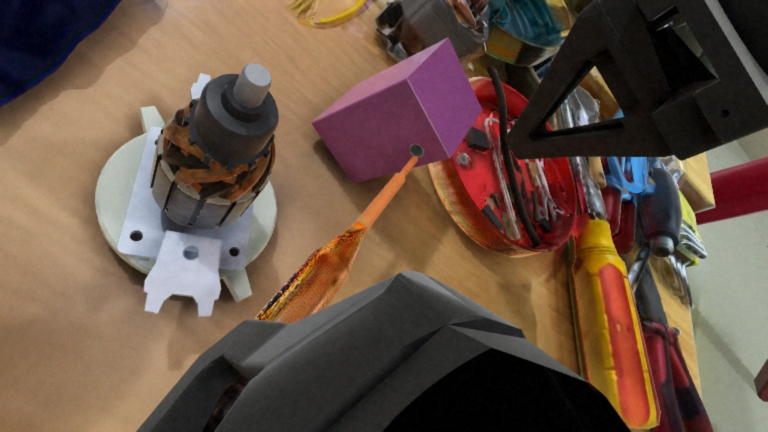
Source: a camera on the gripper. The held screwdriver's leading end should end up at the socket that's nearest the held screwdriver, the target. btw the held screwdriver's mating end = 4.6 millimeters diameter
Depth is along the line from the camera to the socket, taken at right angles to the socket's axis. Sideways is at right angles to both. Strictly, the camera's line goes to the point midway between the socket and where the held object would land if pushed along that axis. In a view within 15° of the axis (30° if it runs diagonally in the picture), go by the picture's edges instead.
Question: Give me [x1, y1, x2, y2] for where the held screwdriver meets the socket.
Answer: [360, 130, 460, 230]
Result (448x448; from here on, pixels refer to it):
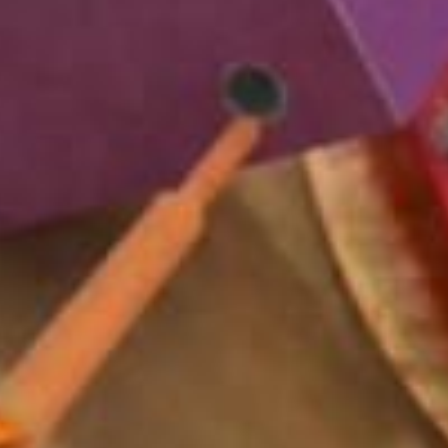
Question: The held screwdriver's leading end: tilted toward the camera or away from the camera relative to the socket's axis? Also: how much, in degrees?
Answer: 3° away
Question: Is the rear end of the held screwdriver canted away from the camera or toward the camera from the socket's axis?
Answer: Toward
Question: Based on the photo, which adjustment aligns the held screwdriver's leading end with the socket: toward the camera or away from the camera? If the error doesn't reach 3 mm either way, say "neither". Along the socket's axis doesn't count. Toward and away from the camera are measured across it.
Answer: neither
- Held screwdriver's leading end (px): [255, 119]
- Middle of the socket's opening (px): [253, 92]
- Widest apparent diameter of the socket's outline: 65 px
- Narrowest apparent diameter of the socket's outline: 49 px
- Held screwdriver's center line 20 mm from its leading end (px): [150, 249]
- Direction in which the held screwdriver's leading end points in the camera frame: [0.46, -0.61, 0.64]
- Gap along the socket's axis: 2.3 mm
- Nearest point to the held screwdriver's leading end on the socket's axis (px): [242, 106]
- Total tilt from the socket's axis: 3°
